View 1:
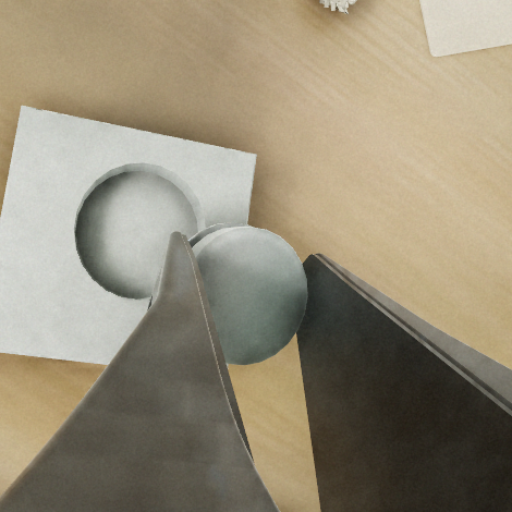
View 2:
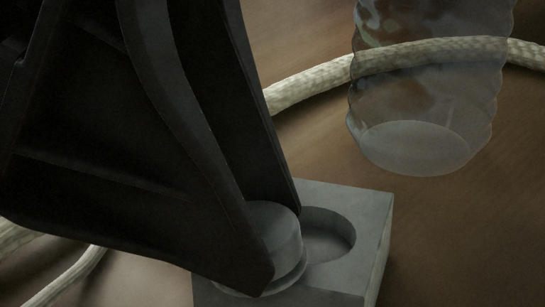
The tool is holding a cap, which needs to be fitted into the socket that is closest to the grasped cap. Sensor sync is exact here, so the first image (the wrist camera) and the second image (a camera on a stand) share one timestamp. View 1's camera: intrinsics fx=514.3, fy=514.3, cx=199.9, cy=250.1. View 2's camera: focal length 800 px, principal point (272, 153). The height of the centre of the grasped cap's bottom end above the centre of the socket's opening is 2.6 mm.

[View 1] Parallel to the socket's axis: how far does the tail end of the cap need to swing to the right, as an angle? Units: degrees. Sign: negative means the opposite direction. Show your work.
Leading end at (228, 289)
10 mm back along its center line: (243, 295)
If it were straight, that would be at (240, 289)
The difference has a component of 2.8 px to the right
At about 4.48 px/mm, that's 2.8 / 4.48 = 0.6 mm
Its tail end leans asin(0.6 / 10) = 3° that way, so its leading end points to the left
Final answer: -3

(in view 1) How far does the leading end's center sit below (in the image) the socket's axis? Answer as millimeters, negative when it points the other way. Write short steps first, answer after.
Leading end at (228, 289), socket at (141, 230)
Gap along the axis ≈ 2.6 mm
Pushed straight in, it lands at (225, 289)
Its miss has a component of 57.5 px toward the bottom of the picture
Scale that way ≈ 4.25 px/mm
Offset = 57.5 / 4.25 = 13.5 mm
Final answer: 13.5

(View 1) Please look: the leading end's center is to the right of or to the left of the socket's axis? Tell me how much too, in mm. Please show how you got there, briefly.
Leading end at (228, 289), socket at (141, 230)
Gap along the axis ≈ 2.6 mm
Pushed straight in, it lands at (225, 289)
Its miss has a component of 83.7 px to the right
Scale that way ≈ 4.19 px/mm
Offset = 83.7 / 4.19 = 20.0 mm
Final answer: Right, 20.0 mm

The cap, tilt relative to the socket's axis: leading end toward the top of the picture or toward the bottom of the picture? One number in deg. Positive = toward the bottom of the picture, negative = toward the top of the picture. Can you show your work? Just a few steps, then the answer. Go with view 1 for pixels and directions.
Leading end at (228, 289)
10 mm back along its center line: (243, 295)
If it were straight, that would be at (240, 289)
The difference has a component of 6.1 px toward the bottom of the picture
At about 4.68 px/mm, that's 6.1 / 4.68 = 1.3 mm
Its tail end leans asin(1.3 / 10) = 7° that way, so its leading end points toward the top of the picture
Final answer: -7
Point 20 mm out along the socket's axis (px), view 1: (152, 219)
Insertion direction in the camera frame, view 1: [-0.21, 0.07, 0.97]
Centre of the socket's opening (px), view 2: (307, 233)
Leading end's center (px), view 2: (257, 263)
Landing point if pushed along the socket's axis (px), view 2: (257, 269)

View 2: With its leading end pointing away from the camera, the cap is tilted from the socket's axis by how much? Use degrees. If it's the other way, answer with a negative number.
3

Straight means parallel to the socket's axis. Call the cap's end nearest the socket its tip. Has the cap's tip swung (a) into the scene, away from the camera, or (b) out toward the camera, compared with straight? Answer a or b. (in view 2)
a
